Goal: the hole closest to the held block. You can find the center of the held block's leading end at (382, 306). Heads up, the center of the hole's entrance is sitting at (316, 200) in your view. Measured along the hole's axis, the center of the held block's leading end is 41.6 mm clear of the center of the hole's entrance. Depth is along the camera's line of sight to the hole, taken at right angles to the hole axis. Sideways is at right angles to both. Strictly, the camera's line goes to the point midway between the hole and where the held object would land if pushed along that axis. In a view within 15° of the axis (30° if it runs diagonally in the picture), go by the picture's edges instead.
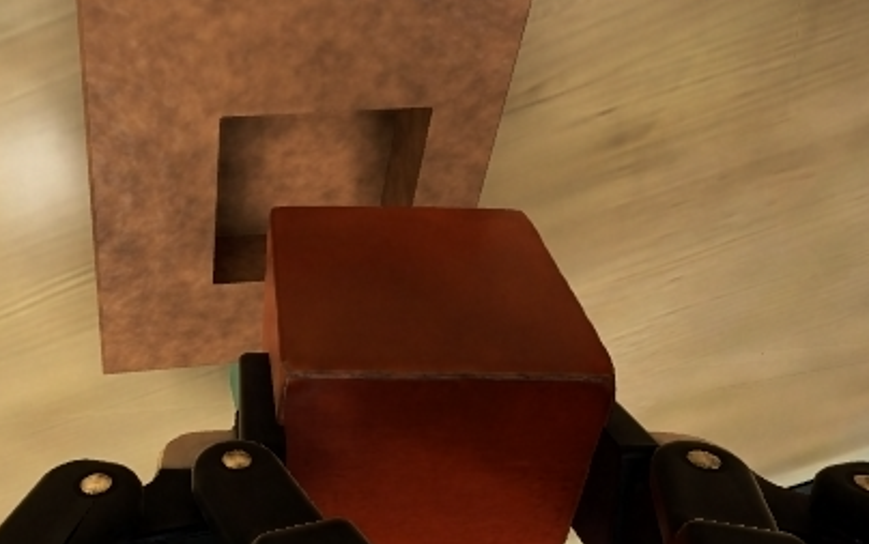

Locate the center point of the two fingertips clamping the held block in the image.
(396, 390)
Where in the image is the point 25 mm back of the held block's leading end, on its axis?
(403, 387)
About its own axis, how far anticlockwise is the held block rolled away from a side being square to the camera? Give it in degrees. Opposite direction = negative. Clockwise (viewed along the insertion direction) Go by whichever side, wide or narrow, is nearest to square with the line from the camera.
-17.7
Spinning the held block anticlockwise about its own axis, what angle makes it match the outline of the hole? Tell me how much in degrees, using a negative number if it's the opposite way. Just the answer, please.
-1.0
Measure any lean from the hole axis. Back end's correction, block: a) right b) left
a
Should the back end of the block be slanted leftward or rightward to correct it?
It should be slanted rightward.
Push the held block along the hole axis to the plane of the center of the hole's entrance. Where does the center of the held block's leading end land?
(331, 195)
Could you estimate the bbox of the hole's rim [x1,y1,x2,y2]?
[212, 106, 433, 284]
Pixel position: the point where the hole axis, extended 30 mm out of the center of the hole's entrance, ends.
(349, 277)
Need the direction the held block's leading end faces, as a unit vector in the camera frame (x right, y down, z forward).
[0.01, -0.52, 0.85]
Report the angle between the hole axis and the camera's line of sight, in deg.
38.6
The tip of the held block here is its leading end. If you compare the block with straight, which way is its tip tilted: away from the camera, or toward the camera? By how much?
Away from the camera, 8.9 degrees
